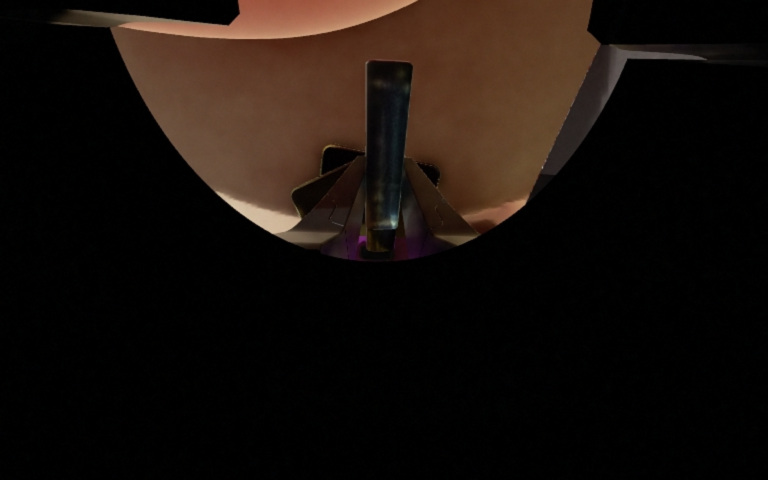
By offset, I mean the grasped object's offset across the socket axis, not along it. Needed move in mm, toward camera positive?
2 mm

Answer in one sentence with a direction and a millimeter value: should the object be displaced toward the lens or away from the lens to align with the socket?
It should be displaced 2 mm toward the lens.

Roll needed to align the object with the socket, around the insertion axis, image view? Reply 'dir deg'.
cw 5

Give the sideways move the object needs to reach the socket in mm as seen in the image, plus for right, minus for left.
-2 mm

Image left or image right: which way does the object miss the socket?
Image right
